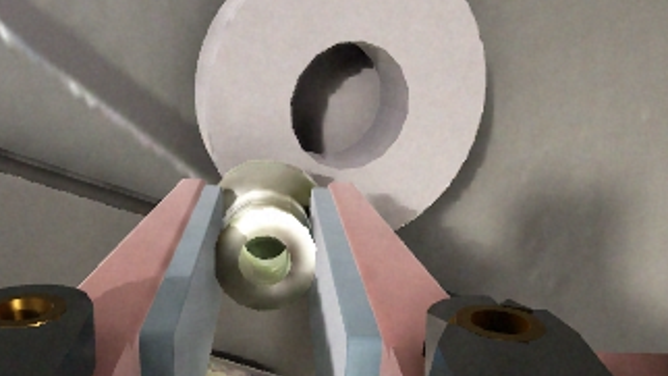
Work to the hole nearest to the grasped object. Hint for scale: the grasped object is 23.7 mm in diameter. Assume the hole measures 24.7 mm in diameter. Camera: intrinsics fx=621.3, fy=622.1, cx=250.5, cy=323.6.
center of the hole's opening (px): (350, 107)
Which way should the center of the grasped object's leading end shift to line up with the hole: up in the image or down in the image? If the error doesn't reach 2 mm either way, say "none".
up
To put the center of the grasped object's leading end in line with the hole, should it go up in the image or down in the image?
up
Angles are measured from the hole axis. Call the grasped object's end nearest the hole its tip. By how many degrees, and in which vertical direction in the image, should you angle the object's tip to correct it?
5.3° up
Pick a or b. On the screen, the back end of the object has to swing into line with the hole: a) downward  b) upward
a
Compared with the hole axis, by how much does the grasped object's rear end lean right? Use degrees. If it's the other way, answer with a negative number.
-11.2
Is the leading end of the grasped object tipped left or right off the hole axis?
right
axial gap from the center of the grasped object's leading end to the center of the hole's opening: 13.8 mm
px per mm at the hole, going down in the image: 5.2
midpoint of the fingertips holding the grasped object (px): (265, 243)
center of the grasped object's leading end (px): (266, 222)
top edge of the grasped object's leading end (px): (267, 157)
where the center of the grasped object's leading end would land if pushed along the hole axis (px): (253, 203)
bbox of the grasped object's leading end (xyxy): [204, 159, 328, 281]
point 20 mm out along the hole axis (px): (385, 123)
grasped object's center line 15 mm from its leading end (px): (266, 241)
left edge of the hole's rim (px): (289, 109)
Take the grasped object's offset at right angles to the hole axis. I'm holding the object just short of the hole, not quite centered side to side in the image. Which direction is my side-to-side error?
Leftward.
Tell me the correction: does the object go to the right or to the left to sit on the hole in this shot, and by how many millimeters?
To the right, 19.9 millimeters
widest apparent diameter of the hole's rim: 131 px
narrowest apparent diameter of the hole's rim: 114 px
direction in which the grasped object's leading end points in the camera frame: [0.03, -0.36, 0.93]
